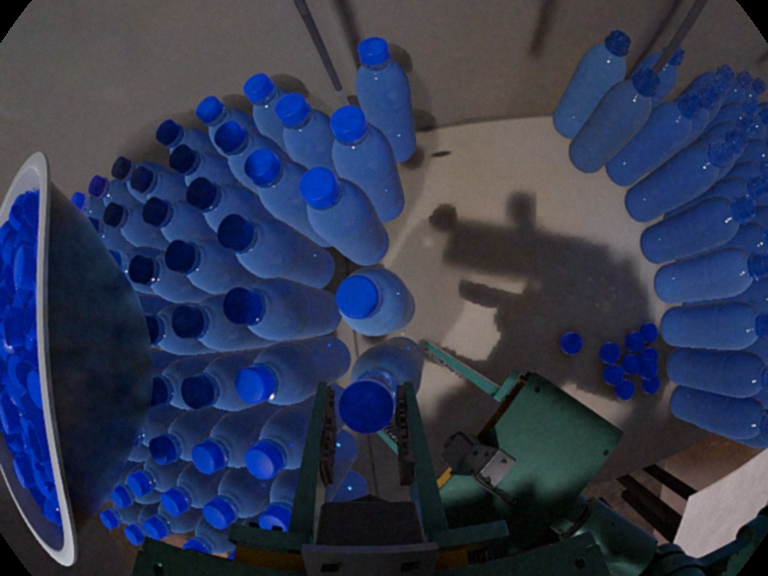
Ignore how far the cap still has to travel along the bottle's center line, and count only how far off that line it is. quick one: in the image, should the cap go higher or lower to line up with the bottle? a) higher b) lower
b
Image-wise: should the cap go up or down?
Down
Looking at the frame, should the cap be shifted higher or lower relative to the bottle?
Lower
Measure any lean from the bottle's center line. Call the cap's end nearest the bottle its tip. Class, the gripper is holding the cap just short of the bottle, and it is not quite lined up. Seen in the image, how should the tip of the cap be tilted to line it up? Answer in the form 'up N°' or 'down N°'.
up 9°
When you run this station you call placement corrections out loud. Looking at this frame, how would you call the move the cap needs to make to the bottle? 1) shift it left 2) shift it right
1
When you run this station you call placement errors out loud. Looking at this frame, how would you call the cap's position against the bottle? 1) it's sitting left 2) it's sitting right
2
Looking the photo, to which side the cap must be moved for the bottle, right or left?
Left
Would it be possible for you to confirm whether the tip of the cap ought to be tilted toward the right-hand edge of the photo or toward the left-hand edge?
It ought to be tilted toward the right-hand edge.
